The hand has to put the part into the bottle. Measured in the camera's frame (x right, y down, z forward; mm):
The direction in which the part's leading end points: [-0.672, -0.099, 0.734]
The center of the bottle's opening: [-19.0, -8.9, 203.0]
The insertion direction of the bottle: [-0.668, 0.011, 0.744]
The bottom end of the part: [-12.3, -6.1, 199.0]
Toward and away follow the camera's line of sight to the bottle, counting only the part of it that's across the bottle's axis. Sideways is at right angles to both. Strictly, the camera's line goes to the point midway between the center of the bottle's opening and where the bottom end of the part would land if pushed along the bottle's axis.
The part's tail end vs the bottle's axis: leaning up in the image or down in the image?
down
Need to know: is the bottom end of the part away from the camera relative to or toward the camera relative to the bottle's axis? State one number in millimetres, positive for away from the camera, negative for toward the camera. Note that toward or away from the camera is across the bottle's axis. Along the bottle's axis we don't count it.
2
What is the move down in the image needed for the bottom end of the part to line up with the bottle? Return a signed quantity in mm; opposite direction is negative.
-3
